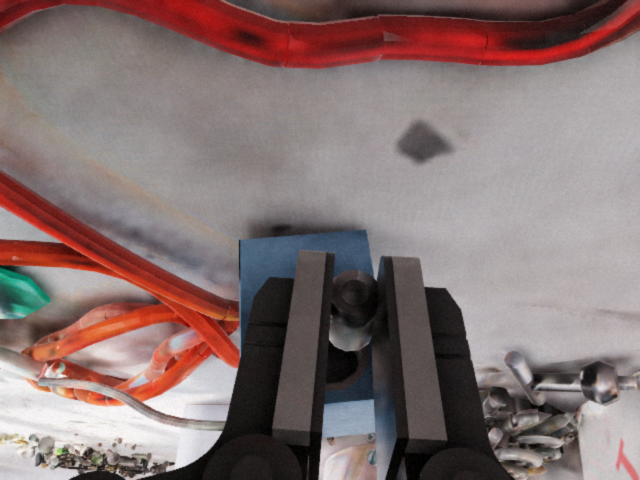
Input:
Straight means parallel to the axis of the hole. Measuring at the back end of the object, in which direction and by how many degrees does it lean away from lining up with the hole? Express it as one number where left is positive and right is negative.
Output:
-2°
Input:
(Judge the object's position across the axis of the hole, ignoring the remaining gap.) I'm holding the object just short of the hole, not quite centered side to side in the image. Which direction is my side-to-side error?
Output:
Rightward.
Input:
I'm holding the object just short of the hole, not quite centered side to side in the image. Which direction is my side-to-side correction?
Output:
Leftward.
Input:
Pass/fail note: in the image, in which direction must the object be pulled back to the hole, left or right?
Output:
Left
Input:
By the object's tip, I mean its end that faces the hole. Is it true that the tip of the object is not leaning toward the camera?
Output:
No
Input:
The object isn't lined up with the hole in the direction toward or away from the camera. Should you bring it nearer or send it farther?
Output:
Nearer
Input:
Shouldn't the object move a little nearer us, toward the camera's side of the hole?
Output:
Yes
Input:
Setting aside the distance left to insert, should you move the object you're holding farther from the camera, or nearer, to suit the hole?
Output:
Nearer
